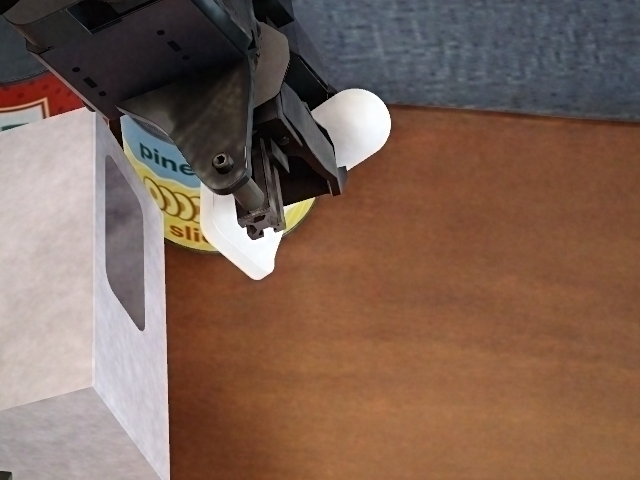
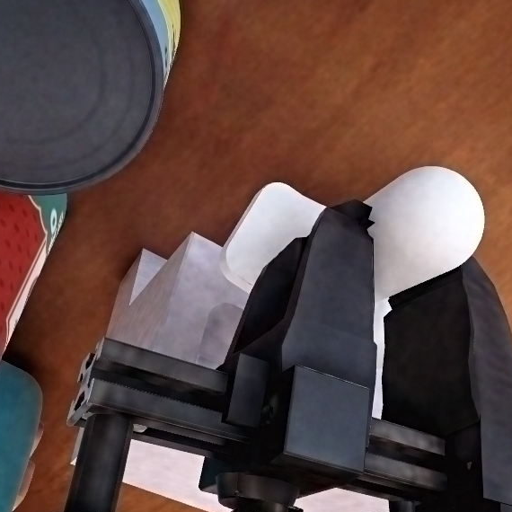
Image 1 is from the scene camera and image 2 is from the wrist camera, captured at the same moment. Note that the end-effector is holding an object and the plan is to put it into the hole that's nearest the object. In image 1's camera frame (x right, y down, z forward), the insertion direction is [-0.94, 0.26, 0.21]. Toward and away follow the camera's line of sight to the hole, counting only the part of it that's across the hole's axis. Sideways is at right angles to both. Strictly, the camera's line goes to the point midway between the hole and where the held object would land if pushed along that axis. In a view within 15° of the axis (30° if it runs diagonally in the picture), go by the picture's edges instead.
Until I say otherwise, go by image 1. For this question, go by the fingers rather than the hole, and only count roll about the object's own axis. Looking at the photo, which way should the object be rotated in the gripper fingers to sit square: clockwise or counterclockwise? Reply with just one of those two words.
counterclockwise
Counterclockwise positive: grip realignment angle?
+14.2°
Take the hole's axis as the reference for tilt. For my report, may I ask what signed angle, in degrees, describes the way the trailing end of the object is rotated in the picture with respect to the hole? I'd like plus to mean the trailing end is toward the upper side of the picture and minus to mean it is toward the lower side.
+17.0°
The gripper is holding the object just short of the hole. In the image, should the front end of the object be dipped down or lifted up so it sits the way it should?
up
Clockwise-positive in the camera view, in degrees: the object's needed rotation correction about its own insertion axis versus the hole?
-9.2°
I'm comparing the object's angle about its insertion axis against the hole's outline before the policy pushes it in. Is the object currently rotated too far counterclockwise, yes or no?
No.
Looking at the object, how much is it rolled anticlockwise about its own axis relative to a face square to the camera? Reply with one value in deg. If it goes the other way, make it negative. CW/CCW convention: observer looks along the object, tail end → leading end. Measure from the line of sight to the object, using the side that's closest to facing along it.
+31.6
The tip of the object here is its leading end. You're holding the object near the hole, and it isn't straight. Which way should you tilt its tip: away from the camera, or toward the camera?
toward
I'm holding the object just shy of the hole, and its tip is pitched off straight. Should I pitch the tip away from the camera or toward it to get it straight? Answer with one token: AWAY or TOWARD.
TOWARD
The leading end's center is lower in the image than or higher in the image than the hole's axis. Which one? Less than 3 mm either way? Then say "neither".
neither
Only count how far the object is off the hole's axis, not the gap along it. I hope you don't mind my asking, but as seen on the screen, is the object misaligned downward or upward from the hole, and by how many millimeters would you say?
Upward, 1.5 mm
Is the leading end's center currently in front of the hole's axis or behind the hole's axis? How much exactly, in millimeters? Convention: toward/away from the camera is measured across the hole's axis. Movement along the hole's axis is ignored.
Behind, 13.3 mm
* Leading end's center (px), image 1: (230, 207)
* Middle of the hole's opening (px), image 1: (125, 242)
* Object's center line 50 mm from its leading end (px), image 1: (365, 113)
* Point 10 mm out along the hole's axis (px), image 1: (158, 232)
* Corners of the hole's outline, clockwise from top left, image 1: (105, 146), (143, 206), (145, 339), (105, 281)
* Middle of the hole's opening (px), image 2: (287, 378)
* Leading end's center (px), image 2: (321, 280)
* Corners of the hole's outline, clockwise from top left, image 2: (214, 295), (367, 369), (359, 460), (188, 388)
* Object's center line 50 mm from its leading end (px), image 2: (442, 217)
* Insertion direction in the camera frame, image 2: [-0.60, 0.50, 0.63]
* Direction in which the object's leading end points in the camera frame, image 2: [-0.47, 0.23, 0.85]
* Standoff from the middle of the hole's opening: 28.8 mm
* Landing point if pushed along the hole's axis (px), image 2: (259, 334)
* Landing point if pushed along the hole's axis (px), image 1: (136, 233)
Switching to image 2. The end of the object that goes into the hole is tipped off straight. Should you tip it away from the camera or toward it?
toward
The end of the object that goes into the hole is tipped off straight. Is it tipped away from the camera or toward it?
away
